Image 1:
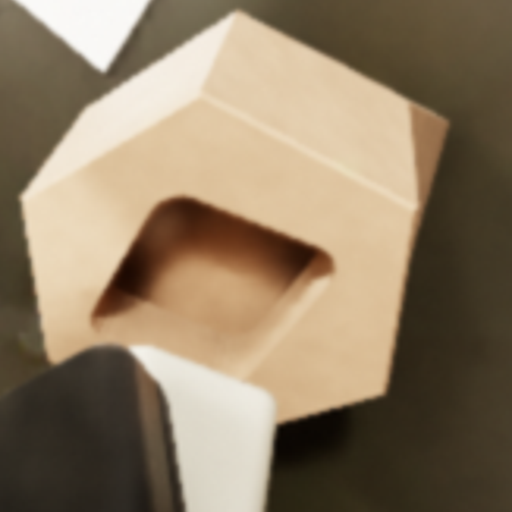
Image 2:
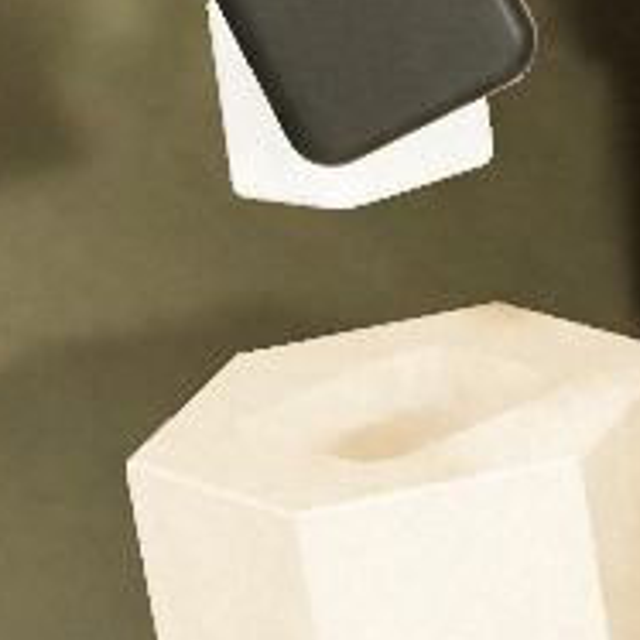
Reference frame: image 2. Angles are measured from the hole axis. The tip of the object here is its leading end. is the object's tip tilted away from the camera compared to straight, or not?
no
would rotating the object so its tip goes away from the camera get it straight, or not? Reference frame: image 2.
yes
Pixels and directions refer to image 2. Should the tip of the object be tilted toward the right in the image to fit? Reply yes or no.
yes
